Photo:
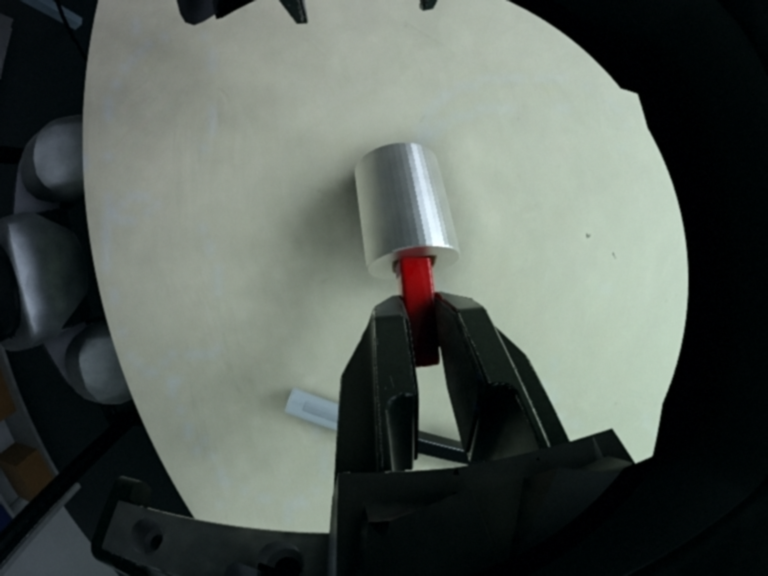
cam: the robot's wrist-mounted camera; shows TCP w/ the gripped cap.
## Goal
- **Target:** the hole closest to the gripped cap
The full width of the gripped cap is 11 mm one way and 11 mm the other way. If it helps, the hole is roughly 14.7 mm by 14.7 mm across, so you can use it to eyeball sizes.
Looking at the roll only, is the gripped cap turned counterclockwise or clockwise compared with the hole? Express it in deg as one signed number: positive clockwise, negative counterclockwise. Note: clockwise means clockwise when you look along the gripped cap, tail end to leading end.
10
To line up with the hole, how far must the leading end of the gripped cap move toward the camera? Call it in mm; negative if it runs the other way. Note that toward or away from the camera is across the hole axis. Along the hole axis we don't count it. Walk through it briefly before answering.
Leading end at (412, 263), hole at (414, 264)
Gap along the axis ≈ 1.0 mm
Pushed straight in, it lands at (411, 260)
Its miss has a component of 4.7 px toward the camera
Scale that way ≈ 0.93 px/mm
Offset = 4.7 / 0.93 = 5.1 mm
So: -5.1
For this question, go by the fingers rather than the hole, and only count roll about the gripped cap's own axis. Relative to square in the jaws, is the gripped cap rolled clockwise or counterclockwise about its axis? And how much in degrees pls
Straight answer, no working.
Clockwise, 8 degrees
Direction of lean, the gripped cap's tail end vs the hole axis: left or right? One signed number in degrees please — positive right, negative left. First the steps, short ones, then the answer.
Leading end at (412, 263)
30 mm back along its center line: (421, 351)
If it were straight, that would be at (426, 350)
The difference has a component of 5.8 px left
At about 3.11 px/mm, that's 5.8 / 3.11 = 1.9 mm
Its tail end leans asin(1.9 / 30) = 4° that way, so its leading end points right
So: -4
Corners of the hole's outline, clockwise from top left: (393, 260), (436, 254), (432, 268), (393, 273)
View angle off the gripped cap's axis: 71 degrees
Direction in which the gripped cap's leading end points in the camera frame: [-0.07, -0.96, 0.27]
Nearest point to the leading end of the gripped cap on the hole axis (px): (414, 267)
